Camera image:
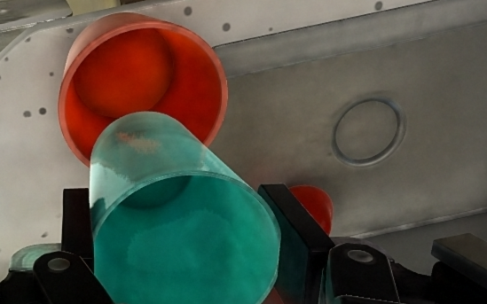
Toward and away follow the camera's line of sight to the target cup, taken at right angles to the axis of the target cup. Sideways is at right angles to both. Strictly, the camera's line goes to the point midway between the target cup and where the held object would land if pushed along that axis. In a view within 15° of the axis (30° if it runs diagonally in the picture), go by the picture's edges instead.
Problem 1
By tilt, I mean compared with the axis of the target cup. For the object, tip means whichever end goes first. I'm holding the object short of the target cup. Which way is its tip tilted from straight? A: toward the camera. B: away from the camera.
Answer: B
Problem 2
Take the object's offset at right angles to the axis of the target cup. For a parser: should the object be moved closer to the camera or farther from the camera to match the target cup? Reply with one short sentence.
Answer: It should be moved closer to the camera.
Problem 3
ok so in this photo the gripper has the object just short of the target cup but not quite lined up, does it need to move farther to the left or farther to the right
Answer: farther to the right
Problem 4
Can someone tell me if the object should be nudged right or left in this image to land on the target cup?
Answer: It should be nudged right.
